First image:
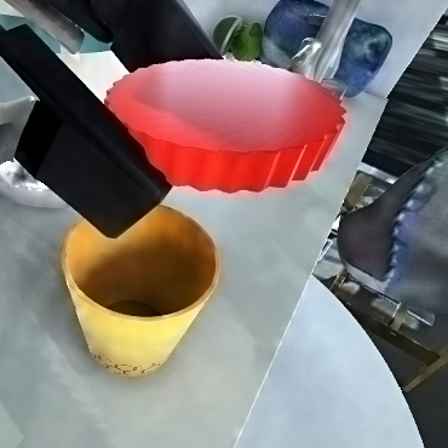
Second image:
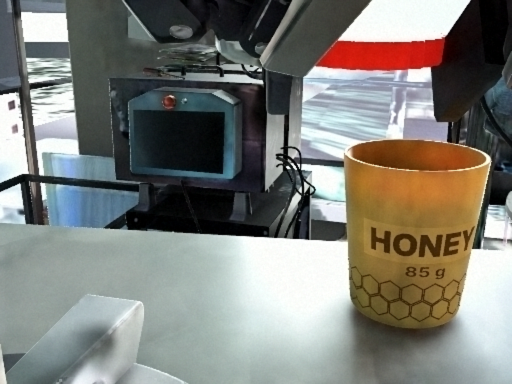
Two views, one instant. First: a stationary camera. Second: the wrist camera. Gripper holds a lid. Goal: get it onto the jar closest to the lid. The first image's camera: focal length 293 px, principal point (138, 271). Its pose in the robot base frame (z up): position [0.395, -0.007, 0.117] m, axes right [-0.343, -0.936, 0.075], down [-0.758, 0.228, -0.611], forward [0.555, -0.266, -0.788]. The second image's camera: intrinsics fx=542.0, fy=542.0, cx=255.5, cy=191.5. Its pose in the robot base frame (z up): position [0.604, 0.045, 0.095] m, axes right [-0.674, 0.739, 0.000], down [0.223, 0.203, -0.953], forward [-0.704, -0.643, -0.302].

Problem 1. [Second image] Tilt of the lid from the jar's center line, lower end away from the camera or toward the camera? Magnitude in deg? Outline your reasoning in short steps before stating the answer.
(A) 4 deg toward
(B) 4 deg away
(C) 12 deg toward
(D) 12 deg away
If it were straight, the lid would be seen about 86° from end-on
It's seen about 82° from end-on
Its top leans 86 - 82 = 4° toward the camera, so its lower end points away from the camera
Answer: B
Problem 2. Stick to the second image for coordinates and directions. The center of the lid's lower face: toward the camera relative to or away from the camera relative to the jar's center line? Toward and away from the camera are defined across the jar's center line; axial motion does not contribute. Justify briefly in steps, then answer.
The second image: lower end at (359, 57), jar at (414, 152)
The first image: lower end at (213, 130), jar at (141, 250)
Let g be the gap along the axis, d the offset away from the second image's camera, and s the offset to the right in the second image
s ≈ -19.2 mm
In the second image it looks 28.9 mm out along the axis: 0.97 g + 0.22 d + 0.01 s = 28.9
In the first image it looks 13.1 mm across the axis (right is positive): 0.82 d - 0.58 s = 13.1
Solving: g = 29.4 mm, d = 2.4 mm
Answer: away
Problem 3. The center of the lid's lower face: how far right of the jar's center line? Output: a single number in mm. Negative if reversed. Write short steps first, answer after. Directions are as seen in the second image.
Lower end at (359, 57), jar at (414, 152)
Gap along the axis ≈ 29.3 mm
Pushed straight on, it lands at (354, 147)
Its miss has a component of 60.4 px left
Scale that way ≈ 3.16 px/mm
Offset = 60.4 / 3.16 = 19.1 mm
Answer: -19.1
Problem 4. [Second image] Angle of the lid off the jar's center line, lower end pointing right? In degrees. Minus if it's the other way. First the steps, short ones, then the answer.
Lower end at (359, 57)
10 mm back along its center line: (362, 23)
If it were straight, that would be at (361, 23)
The difference has a component of 1.1 px right
At about 3.29 px/mm, that's 1.1 / 3.29 = 0.3 mm
Its top leans asin(0.3 / 10) = 2° that way, so its lower end points left
Answer: -2
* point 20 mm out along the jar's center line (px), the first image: (149, 193)
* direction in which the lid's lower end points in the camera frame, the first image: [0.01, 0.64, 0.77]
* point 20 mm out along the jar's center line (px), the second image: (420, 89)
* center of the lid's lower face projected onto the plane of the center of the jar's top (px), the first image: (187, 222)
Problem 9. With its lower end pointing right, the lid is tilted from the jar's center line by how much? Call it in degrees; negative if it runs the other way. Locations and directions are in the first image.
+5
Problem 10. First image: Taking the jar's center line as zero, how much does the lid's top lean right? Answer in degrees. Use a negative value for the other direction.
-5
